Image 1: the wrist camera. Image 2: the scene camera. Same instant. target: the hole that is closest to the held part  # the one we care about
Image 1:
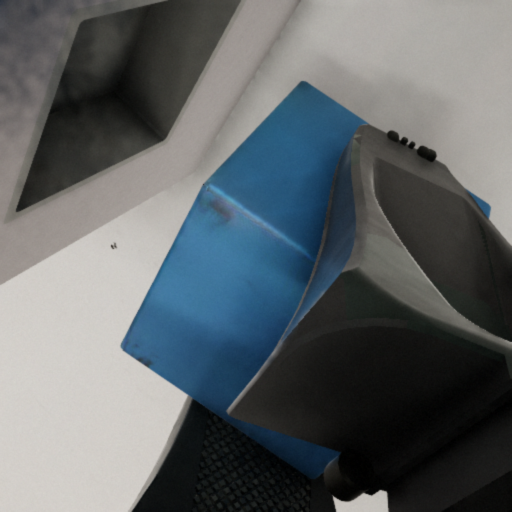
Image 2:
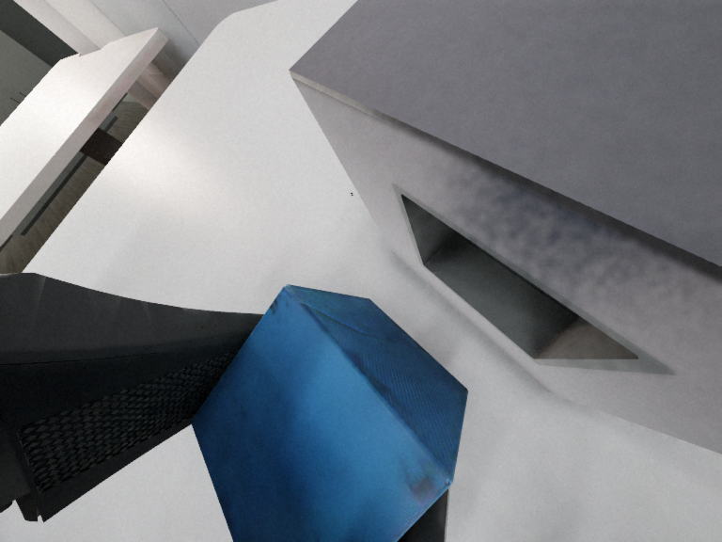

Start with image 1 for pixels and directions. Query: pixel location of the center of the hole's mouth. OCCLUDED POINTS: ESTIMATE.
(134, 96)
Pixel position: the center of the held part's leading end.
(211, 210)
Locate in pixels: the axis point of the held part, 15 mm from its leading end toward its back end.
(269, 250)
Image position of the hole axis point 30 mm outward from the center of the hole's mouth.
(231, 192)
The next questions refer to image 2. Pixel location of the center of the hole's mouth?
(476, 288)
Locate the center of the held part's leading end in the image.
(391, 344)
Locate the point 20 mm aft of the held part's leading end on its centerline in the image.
(351, 393)
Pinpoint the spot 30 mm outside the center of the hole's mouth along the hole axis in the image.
(403, 357)
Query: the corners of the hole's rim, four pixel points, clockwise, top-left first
(400, 192), (644, 359), (533, 358), (423, 265)
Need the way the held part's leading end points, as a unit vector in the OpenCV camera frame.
[0.59, -0.80, -0.15]
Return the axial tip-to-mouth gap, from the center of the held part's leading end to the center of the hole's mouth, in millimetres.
30 mm
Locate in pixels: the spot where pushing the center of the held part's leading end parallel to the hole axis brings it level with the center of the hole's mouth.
(464, 274)
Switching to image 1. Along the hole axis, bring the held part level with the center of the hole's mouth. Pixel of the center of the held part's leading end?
(116, 115)
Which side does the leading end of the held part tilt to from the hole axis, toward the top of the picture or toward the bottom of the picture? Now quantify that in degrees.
down, 10.8°
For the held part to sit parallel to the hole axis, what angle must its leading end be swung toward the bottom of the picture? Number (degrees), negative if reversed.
-10.8
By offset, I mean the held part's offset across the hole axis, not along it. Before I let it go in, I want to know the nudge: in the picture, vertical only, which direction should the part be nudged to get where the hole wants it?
Up
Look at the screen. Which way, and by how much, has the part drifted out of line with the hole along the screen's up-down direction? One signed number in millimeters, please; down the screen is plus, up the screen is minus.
+6 mm
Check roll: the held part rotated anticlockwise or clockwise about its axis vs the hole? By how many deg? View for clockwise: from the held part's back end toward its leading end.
clockwise, 1.6°
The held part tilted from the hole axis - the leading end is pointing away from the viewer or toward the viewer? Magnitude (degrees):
toward, 4.8°
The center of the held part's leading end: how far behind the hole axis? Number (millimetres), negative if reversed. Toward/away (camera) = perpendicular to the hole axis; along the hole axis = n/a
0
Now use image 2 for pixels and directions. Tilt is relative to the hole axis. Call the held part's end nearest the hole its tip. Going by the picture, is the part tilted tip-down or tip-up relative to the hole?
tip-up
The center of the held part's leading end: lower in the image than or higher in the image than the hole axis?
higher
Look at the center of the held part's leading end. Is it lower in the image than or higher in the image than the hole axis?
higher
